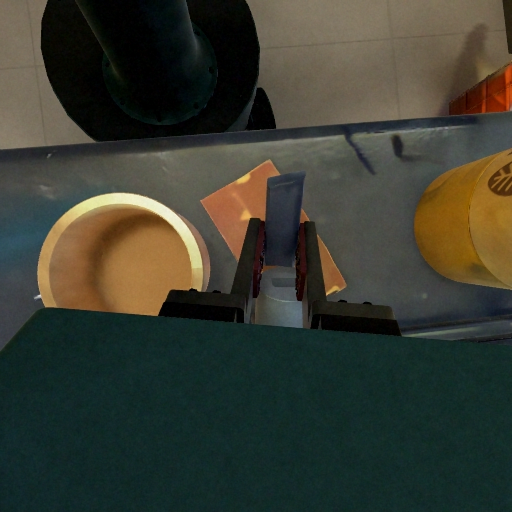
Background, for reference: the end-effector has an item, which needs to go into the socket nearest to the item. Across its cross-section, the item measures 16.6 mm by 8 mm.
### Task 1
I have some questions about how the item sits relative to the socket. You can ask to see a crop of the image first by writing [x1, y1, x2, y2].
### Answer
[190, 150, 410, 370]
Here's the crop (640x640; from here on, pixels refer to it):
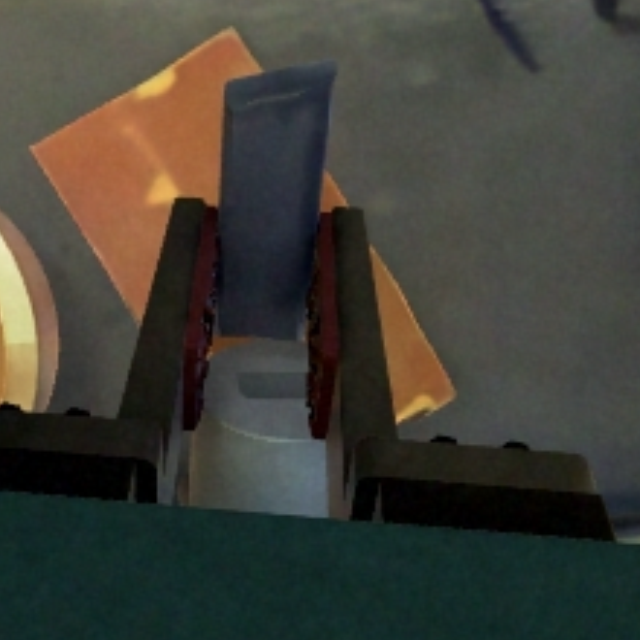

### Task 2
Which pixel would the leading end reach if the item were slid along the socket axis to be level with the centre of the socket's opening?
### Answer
(254, 393)

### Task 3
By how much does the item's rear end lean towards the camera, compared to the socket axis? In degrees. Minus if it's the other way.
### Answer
+10

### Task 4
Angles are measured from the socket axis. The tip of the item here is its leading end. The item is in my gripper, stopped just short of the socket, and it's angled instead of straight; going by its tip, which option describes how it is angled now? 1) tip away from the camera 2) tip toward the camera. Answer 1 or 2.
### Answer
1

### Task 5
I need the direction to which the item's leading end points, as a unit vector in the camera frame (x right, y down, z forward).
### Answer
[-0.02, 0.78, 0.62]

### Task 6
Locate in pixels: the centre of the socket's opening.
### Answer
(284, 385)

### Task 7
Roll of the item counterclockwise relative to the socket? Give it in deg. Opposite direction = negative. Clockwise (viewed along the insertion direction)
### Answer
-8

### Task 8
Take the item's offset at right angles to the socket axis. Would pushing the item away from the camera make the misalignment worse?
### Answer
No

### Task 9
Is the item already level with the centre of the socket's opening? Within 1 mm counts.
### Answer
no

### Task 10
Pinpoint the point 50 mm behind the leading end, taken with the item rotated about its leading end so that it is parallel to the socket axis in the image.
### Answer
(276, 59)

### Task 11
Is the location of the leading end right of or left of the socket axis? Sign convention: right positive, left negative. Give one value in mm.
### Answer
-5.6

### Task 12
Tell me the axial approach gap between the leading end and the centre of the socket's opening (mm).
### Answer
13.7 mm

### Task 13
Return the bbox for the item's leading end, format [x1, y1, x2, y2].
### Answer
[211, 314, 304, 348]

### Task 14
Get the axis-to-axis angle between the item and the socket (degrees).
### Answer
10°
